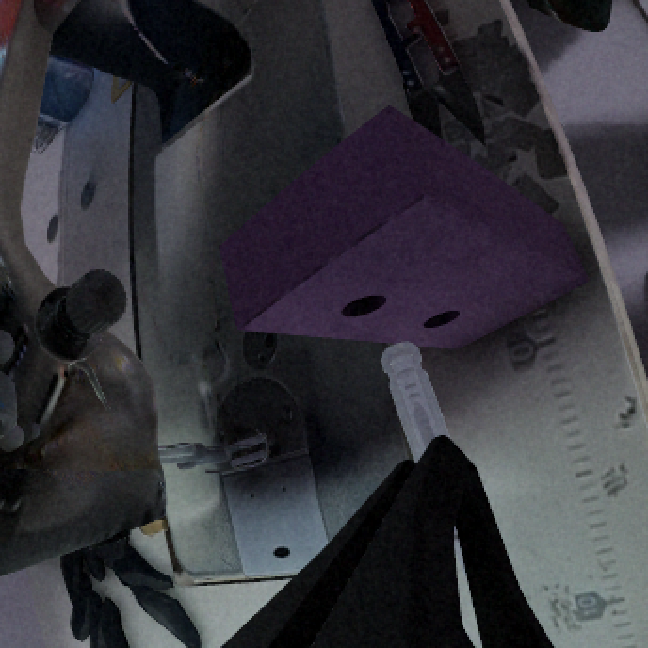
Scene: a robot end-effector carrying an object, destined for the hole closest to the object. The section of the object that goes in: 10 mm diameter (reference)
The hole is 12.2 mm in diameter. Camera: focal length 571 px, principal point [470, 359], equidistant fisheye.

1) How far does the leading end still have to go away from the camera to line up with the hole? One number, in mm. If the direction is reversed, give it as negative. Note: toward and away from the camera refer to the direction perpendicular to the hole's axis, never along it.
1.9
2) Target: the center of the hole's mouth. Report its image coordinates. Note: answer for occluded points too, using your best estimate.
[364, 306]
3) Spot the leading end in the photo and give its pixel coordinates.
[397, 347]
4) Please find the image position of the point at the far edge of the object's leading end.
[398, 352]
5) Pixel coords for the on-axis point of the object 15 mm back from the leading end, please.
[416, 403]
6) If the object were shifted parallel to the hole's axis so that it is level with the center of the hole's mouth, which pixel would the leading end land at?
[380, 298]
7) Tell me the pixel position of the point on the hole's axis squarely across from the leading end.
[380, 355]
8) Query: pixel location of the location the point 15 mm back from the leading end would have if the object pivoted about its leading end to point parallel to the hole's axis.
[416, 403]
